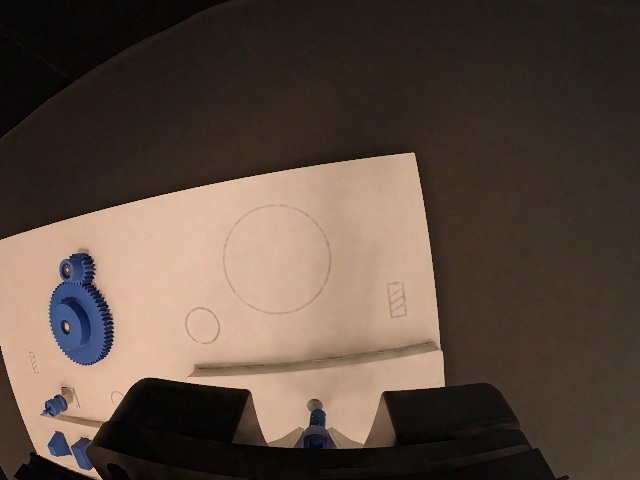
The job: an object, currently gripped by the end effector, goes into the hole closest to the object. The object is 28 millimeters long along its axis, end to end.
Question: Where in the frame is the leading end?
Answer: (318, 414)
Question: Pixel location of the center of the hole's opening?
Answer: (314, 405)
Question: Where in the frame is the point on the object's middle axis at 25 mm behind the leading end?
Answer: (315, 440)
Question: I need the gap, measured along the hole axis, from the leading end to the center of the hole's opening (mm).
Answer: 9 mm
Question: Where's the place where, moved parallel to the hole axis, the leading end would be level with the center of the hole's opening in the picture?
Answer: (319, 407)
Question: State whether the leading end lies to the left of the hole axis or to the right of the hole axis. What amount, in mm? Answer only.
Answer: Right, 3 mm
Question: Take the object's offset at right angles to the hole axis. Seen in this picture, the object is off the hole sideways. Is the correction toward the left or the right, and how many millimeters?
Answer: Toward the left, 3 mm
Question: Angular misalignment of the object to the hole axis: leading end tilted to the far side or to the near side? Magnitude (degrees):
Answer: Near side, 1.1 deg
